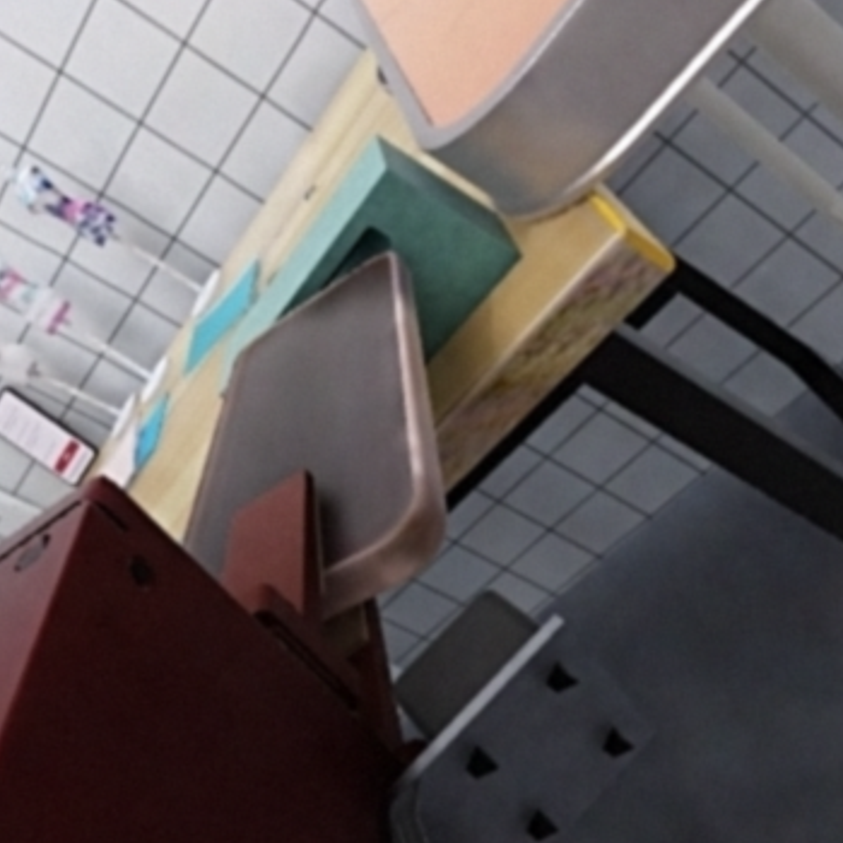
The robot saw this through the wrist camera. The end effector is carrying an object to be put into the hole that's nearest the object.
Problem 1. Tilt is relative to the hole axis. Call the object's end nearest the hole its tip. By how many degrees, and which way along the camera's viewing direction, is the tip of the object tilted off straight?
4° away from the camera
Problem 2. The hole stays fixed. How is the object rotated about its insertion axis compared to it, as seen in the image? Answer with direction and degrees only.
clockwise 19 degrees
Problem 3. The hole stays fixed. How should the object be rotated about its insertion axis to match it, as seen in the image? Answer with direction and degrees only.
counterclockwise 19 degrees
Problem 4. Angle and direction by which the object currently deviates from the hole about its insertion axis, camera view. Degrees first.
19° clockwise
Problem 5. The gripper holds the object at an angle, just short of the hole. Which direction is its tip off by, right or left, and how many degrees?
Right, 4 degrees
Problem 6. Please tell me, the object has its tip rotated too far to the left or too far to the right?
Too far to the right.
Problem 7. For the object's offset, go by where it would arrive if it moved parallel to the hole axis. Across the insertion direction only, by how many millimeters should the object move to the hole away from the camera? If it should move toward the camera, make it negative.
+3.2 mm
